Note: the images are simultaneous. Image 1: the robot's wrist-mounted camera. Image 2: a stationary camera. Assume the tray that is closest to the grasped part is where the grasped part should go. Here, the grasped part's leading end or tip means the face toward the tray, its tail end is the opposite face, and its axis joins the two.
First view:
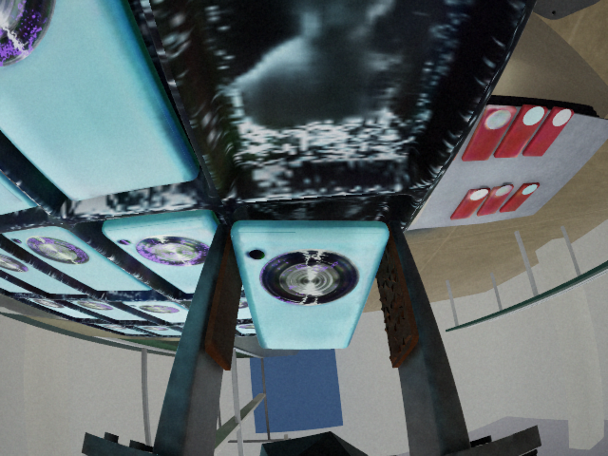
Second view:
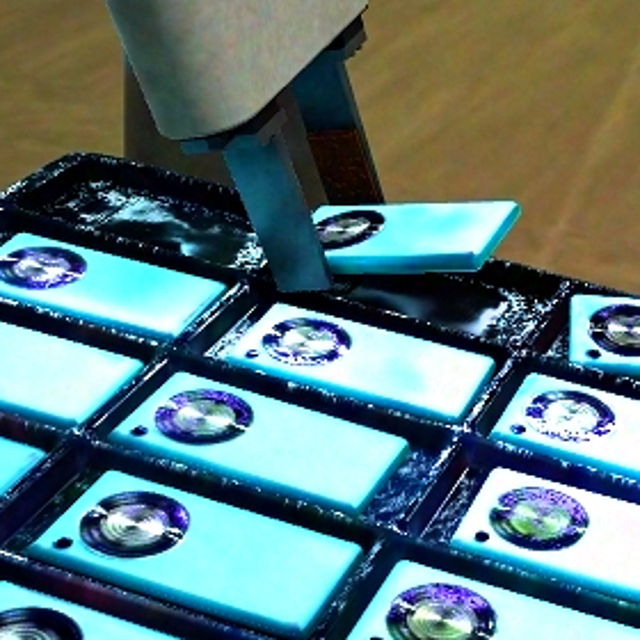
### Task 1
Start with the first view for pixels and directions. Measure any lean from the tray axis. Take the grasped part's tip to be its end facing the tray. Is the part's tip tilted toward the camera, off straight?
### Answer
No.

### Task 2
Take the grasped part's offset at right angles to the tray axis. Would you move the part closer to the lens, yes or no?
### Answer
No

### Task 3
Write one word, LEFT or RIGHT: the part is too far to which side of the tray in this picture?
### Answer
LEFT

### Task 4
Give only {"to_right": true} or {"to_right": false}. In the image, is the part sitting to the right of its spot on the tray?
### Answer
{"to_right": false}

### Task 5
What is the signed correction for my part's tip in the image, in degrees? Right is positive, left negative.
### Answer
-3°
